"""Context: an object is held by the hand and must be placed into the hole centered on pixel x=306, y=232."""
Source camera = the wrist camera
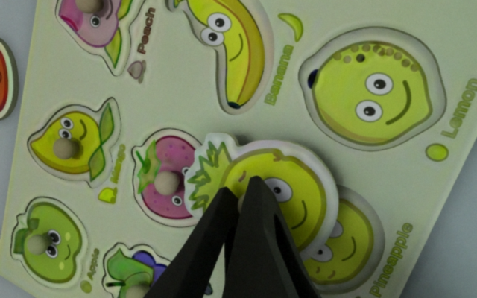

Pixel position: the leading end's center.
(257,195)

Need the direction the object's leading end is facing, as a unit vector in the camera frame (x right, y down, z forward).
[0.33, -0.14, 0.94]

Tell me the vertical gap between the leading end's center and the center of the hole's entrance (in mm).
18.7

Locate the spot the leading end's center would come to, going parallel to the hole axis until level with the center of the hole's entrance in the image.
(268,184)

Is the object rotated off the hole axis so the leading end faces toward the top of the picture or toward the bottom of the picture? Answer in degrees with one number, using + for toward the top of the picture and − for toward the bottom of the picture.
+0.3

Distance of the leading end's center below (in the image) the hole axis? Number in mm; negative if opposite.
-21.1

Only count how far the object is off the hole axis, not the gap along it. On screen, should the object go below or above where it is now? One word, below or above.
below
